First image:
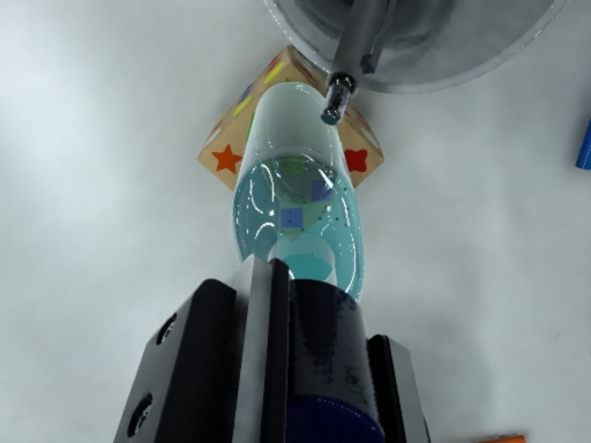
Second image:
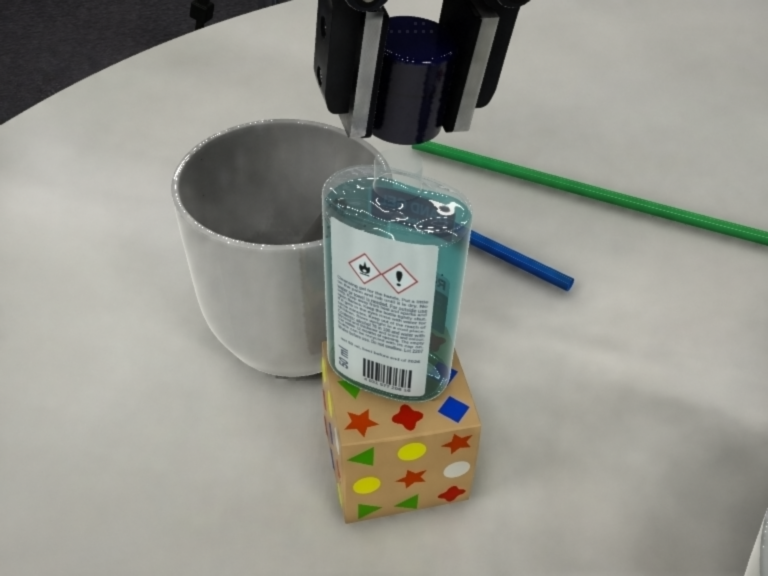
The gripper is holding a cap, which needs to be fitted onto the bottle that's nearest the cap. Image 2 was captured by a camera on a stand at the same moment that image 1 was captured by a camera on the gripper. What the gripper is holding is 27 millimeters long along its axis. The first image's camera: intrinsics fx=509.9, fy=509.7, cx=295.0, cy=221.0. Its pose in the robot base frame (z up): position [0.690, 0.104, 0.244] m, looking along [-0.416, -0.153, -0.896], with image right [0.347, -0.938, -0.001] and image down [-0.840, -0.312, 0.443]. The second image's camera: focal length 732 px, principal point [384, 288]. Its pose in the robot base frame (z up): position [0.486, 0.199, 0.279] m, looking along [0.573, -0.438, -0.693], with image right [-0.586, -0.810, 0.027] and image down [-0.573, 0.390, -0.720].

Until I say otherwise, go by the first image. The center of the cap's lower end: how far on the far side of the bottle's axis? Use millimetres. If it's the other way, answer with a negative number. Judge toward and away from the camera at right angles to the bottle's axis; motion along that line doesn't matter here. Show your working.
The first image: leading end at [301, 327], bottle at [300, 261]
The second image: leading end at [401, 120], bottle at [397, 186]
Let g be the gap along the axis, d the offset away from the first image's camera, and s the offset to the right in the first image
s ≈ 0.0 mm
In the first image it looks 12.4 mm out along the axis: 0.51 g + 0.86 d = 12.4
In the second image it looks 19.1 mm out along the axis: 0.81 g - 0.3 d + 0.51 s = 19.1
Solving: g = 23.7 mm, d = 0.4 mm
Answer: +0.4
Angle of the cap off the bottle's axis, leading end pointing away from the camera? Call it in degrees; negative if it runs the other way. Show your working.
If it were straight, the cap would be seen about 38° from end-on
It's seen about 44° from end-on
Its tail end leans 44 - 38 = 6° farther from the camera, so its leading end points closer to the camera
Answer: -6
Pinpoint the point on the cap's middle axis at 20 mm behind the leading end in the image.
[302, 417]
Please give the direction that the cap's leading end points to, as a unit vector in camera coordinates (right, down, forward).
[0.00, -0.54, 0.84]
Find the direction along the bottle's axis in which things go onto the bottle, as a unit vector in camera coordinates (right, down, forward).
[0.00, -0.44, 0.90]
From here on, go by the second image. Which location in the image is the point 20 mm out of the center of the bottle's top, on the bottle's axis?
[399, 131]
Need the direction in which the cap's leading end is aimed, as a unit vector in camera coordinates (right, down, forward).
[-0.11, 0.67, 0.73]
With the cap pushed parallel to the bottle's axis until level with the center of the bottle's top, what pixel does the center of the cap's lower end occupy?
[397, 187]
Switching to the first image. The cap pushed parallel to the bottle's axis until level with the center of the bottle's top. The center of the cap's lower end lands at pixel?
[300, 262]
